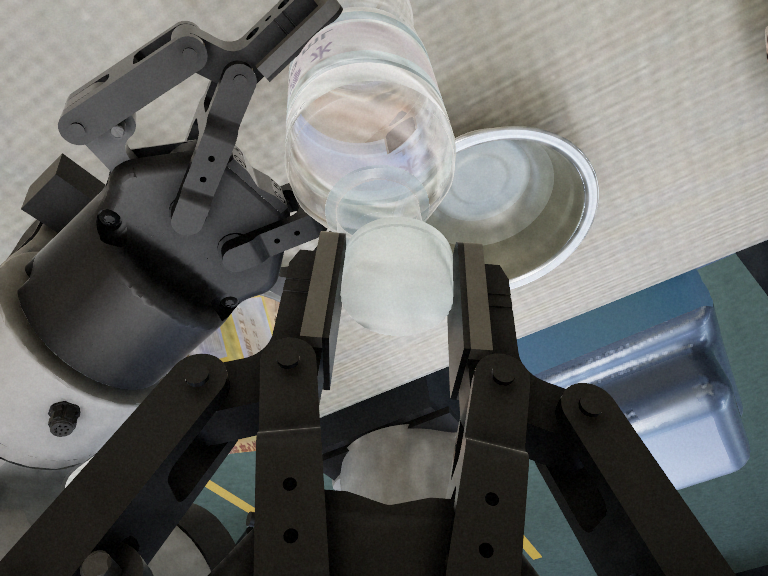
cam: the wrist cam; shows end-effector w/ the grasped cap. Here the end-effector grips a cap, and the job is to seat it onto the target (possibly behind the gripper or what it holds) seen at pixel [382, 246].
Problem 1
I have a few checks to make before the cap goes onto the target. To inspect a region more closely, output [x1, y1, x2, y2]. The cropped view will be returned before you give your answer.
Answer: [300, 160, 530, 390]
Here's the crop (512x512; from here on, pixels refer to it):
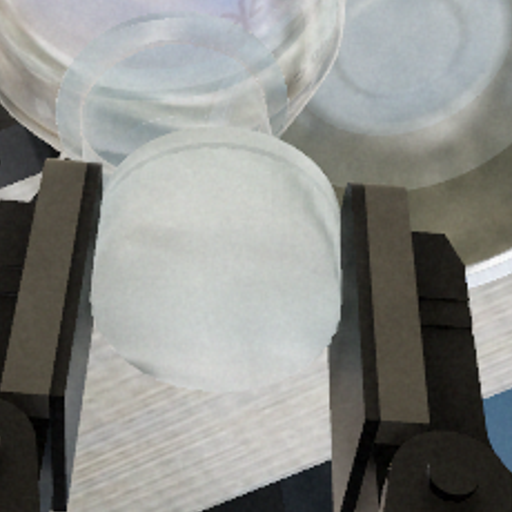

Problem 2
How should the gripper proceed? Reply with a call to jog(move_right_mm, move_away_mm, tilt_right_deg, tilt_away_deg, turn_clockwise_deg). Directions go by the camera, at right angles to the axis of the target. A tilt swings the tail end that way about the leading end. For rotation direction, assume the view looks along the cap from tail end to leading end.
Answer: jog(-3.9, -2.7, 9, 1, 0)
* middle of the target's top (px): (183, 193)
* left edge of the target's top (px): (85, 207)
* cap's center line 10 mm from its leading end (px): (215, 277)
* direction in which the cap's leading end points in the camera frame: [0.06, -0.70, 0.71]
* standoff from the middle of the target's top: 3.5 mm
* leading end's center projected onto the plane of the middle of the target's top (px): (216, 204)
